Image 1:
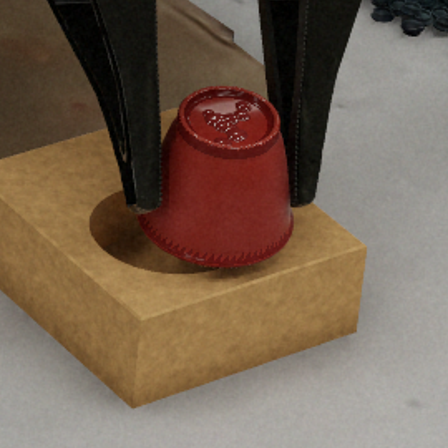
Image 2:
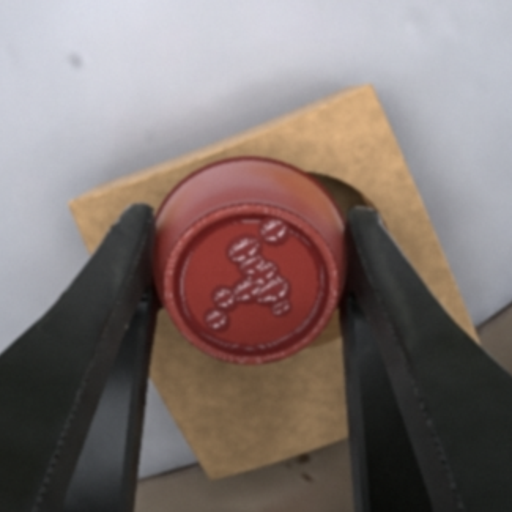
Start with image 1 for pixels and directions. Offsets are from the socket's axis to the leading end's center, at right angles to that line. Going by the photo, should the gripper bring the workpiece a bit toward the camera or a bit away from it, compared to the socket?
A bit away from the camera, 1.7 mm.
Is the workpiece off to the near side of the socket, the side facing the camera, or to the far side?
near
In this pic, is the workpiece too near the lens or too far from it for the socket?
Too near
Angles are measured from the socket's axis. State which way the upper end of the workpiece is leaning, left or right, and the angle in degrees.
Right, 2 degrees
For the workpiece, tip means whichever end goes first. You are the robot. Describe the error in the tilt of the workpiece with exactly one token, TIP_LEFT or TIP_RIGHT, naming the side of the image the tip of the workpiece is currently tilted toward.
TIP_LEFT
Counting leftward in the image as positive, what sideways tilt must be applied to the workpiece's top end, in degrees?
2°
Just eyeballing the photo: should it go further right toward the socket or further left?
It should go further left.
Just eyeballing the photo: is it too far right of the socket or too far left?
It's too far right.
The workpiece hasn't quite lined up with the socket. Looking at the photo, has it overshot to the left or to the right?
It has overshot to the right.
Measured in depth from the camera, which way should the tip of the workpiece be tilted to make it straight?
Toward the camera
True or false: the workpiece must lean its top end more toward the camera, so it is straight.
False
